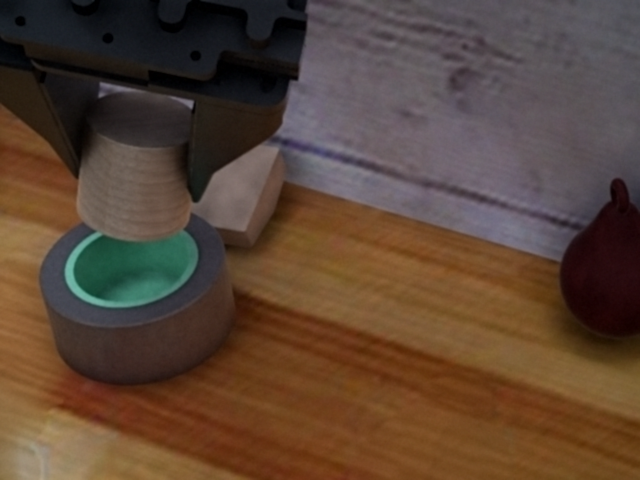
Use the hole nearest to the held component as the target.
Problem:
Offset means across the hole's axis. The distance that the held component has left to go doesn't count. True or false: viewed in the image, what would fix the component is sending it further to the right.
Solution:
False
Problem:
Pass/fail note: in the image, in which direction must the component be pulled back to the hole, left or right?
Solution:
Left
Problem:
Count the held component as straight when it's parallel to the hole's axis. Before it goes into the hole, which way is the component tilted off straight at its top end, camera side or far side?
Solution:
Far side
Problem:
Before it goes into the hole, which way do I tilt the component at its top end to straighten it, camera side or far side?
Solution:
Camera side
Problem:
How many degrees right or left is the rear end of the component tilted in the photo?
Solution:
16° right.
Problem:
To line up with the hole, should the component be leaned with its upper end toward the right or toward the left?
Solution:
Its upper end should be leaned toward the left.
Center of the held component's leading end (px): (133, 211)
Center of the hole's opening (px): (131, 262)
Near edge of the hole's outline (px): (139, 299)
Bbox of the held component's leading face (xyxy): [76, 182, 188, 242]
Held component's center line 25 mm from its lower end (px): (142, 131)
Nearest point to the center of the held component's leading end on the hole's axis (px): (120, 212)
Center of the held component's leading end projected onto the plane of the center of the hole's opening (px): (144, 261)
